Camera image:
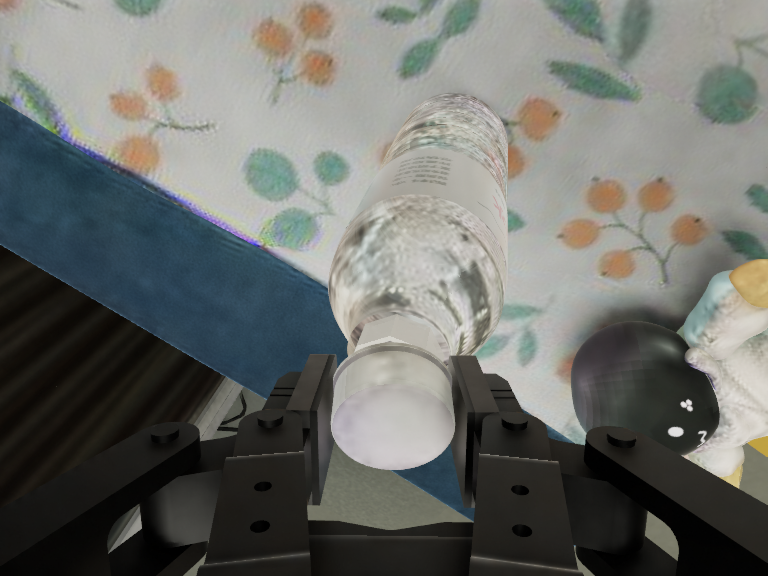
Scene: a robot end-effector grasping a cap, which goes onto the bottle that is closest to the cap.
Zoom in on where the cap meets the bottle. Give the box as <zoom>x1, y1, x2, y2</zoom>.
<zoom>300, 280, 520, 500</zoom>
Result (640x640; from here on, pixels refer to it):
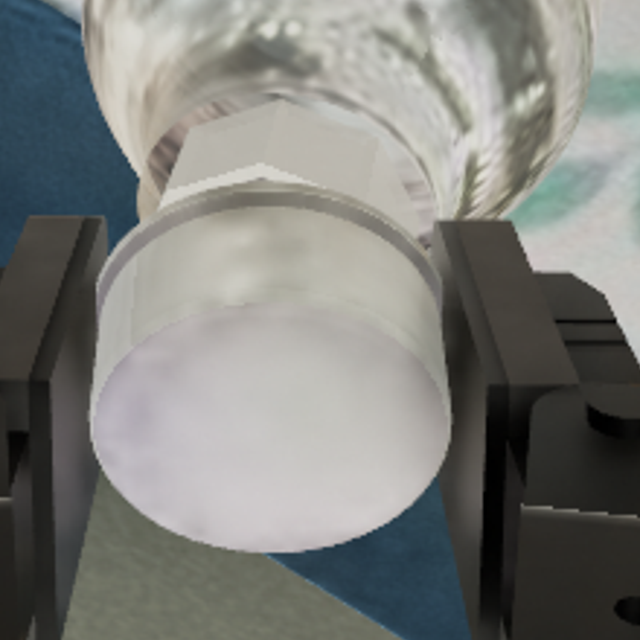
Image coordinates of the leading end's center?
(269, 319)
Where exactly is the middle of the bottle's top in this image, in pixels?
(269, 278)
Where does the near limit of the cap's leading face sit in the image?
(306, 182)
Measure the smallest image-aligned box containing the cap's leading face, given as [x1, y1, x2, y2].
[92, 179, 446, 443]
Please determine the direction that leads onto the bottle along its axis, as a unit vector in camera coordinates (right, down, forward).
[0.18, -0.50, 0.85]
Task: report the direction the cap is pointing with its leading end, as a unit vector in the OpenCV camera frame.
[0.02, -0.55, 0.84]
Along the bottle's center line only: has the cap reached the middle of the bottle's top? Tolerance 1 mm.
No
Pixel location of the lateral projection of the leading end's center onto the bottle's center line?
(255, 332)
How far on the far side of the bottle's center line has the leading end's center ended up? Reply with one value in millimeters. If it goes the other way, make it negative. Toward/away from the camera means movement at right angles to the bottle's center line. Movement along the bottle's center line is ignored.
-2.0
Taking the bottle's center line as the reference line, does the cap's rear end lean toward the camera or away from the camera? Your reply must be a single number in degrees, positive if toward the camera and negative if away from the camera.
-1
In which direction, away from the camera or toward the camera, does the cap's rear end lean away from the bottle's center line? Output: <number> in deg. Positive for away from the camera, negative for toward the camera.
1
